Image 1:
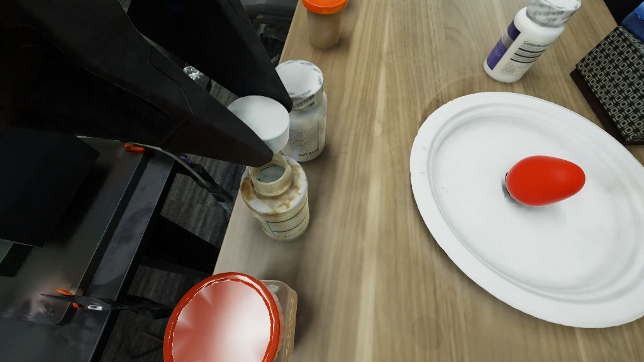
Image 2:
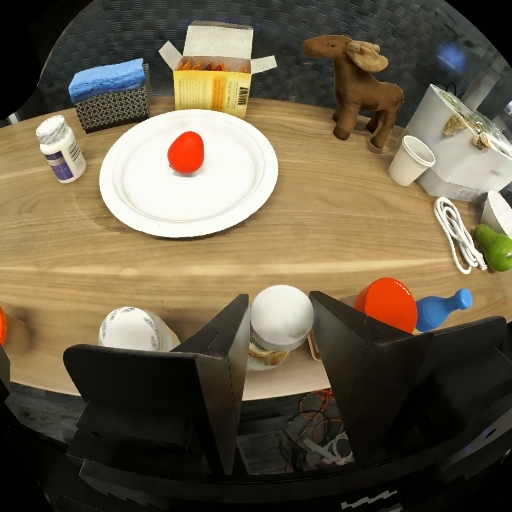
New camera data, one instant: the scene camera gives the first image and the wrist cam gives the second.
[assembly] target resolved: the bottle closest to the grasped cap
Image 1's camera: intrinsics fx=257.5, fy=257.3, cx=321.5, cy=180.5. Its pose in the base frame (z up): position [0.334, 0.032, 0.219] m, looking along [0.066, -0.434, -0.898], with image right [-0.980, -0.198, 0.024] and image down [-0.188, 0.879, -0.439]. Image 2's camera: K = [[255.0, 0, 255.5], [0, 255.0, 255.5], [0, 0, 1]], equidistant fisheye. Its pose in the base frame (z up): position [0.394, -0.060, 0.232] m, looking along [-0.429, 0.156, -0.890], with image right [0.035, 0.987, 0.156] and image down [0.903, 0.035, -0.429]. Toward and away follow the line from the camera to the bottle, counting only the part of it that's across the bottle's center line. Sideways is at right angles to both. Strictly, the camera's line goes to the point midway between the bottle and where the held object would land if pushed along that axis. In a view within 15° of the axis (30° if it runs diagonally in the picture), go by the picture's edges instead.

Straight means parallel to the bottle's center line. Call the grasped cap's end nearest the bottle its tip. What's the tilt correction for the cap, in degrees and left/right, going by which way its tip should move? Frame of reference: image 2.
10° left

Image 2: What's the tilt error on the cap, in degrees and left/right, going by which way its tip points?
10° right

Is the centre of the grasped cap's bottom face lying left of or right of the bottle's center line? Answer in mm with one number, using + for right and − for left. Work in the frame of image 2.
-0.2

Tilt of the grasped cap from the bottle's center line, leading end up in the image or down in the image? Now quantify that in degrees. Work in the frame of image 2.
down, 9°

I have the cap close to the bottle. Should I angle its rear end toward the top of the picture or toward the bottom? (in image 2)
Bottom

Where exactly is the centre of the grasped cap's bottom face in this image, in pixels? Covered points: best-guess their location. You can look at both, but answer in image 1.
(258, 133)

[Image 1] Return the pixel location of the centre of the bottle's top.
(268, 166)

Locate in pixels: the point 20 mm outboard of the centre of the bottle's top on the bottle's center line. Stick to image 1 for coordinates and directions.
(261, 146)

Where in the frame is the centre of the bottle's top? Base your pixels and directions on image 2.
(267, 333)

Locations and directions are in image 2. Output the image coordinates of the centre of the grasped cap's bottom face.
(280, 322)

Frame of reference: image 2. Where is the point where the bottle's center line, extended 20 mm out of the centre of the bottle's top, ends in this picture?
(275, 326)

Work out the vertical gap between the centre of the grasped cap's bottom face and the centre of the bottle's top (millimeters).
30.4 mm

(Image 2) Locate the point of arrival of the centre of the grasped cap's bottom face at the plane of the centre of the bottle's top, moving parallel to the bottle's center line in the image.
(266, 332)

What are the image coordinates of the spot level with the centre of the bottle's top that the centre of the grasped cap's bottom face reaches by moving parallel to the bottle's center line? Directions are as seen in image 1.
(269, 166)

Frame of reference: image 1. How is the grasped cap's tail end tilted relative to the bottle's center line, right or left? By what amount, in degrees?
right, 13°

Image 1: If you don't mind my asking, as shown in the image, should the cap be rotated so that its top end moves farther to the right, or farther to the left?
Its top end should move 13° farther to the left.
